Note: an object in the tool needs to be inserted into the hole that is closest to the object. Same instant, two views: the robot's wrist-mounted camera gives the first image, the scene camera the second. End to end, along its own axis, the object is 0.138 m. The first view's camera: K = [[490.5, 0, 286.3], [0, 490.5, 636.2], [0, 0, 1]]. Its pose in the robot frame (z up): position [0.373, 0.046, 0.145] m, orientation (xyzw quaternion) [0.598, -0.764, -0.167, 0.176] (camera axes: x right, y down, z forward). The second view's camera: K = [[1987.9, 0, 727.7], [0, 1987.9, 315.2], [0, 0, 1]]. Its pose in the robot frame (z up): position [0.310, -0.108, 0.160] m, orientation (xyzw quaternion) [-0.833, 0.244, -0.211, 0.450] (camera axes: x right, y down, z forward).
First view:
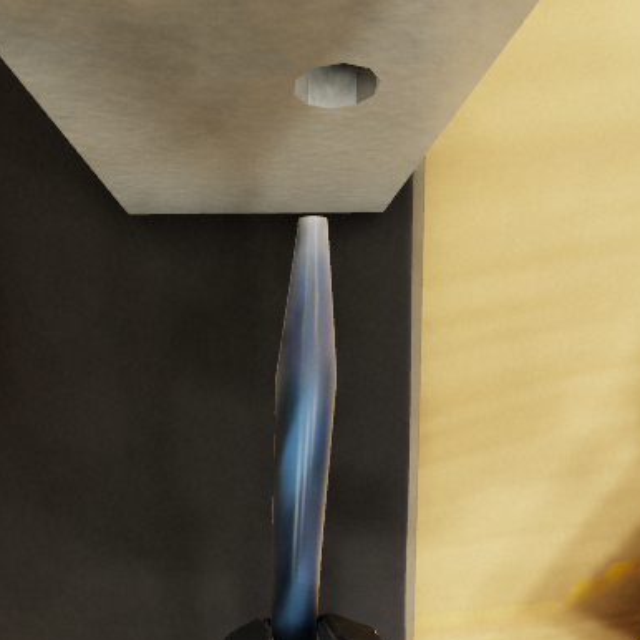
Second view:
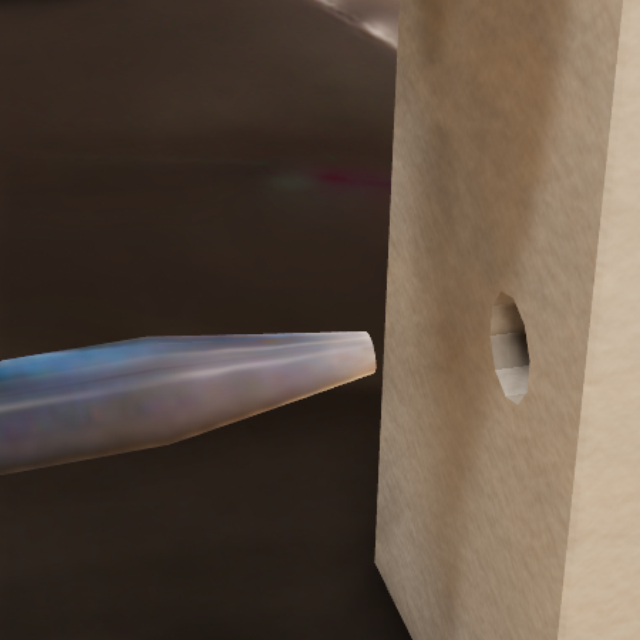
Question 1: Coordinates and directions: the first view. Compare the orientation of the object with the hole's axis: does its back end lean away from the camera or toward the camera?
Away
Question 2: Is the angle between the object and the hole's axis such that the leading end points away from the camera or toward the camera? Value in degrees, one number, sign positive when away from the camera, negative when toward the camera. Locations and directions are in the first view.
-5
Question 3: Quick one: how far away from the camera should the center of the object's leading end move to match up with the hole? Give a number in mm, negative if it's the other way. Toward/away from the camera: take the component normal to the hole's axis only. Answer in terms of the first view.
0
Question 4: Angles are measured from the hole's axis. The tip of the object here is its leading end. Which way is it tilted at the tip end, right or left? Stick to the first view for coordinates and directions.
right
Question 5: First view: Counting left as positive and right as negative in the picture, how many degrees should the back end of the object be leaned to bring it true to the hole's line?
-2°
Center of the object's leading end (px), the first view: [312, 218]
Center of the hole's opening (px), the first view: [336, 87]
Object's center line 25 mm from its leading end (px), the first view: [306, 413]
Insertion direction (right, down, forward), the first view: [-0.02, -0.88, -0.47]
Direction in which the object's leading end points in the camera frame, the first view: [0.01, -0.84, -0.55]
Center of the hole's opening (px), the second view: [509, 348]
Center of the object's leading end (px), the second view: [370, 352]
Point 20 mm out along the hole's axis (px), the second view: [302, 374]
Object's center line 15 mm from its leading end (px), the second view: [209, 382]
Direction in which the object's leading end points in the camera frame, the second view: [0.92, -0.18, 0.36]
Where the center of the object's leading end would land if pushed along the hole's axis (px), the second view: [499, 336]
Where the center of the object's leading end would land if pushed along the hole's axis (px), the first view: [313, 88]
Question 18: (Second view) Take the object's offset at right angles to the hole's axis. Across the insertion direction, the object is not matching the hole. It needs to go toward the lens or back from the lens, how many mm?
Toward the lens, 3 mm.
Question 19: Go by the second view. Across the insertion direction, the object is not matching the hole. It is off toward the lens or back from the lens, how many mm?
Back from the lens, 3 mm.
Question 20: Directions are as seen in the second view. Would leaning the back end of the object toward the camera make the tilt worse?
No
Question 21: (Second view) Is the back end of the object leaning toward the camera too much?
No
